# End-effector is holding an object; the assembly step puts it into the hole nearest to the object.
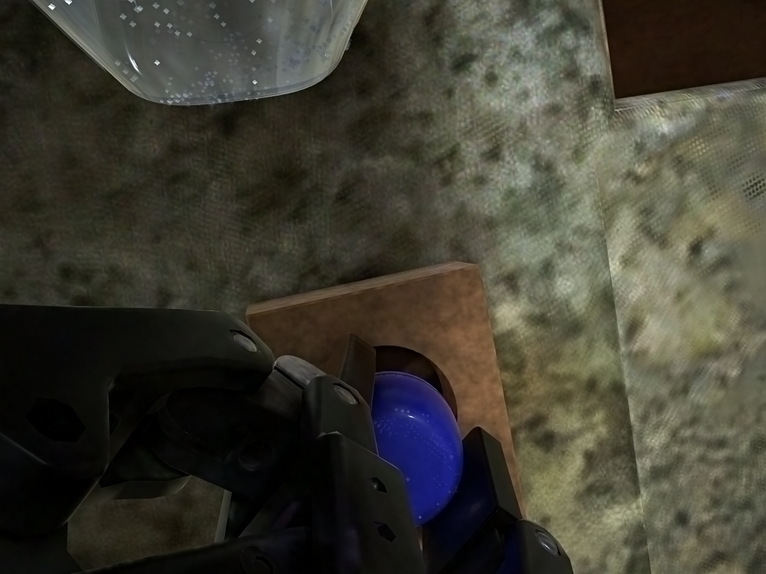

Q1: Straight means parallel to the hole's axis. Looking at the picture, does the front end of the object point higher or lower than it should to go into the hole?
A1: higher
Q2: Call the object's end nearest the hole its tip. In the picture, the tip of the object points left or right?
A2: right
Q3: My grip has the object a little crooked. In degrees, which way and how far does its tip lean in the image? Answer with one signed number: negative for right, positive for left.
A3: -9.5°
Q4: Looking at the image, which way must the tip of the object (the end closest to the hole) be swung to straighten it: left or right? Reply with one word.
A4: left
